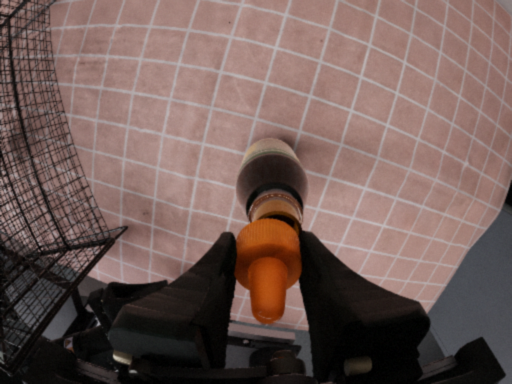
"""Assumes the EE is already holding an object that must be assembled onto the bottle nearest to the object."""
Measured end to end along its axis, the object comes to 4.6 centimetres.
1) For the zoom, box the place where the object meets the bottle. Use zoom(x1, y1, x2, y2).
zoom(180, 180, 350, 350)
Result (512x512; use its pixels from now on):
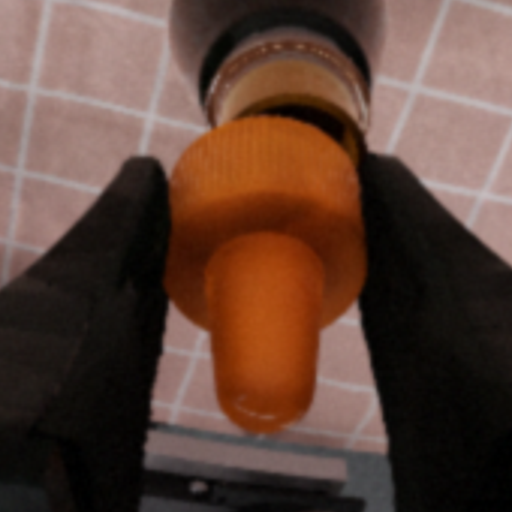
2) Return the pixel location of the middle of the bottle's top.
(291, 163)
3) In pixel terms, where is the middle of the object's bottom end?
(263, 198)
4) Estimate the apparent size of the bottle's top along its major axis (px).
154
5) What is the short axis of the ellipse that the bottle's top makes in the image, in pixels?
132
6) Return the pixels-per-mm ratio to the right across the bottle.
6.1
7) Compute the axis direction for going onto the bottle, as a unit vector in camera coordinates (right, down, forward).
[0.03, -0.34, 0.94]
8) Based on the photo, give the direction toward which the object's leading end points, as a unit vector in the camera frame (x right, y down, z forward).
[0.02, -0.38, 0.92]
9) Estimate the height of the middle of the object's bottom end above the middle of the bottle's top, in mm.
3.3
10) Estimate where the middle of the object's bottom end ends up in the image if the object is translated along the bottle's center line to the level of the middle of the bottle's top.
(263, 187)
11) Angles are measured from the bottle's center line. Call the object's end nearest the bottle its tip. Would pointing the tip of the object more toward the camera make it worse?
Yes
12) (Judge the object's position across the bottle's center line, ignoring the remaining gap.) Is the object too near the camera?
No
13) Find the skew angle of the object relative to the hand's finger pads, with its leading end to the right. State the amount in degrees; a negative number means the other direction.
0
